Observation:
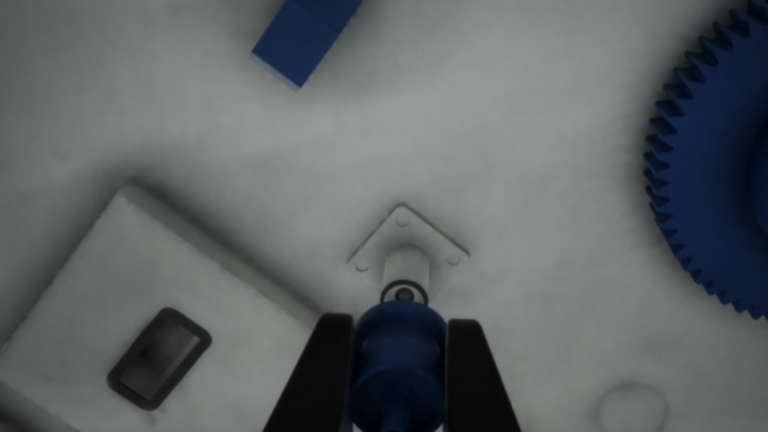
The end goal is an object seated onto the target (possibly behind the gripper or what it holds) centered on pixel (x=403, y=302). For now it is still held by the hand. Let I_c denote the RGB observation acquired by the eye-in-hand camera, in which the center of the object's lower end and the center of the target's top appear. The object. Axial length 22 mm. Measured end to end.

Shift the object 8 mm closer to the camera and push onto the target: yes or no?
No. That move goes the wrong way. Shift the object 8 mm farther from the camera. Then push it straight on.
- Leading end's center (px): [401, 341]
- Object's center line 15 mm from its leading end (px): [397, 404]
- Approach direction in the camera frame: [0.06, -0.40, 0.92]
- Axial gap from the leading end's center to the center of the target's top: 25 mm
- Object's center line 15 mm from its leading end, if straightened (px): [396, 402]
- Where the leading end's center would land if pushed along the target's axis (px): [408, 263]
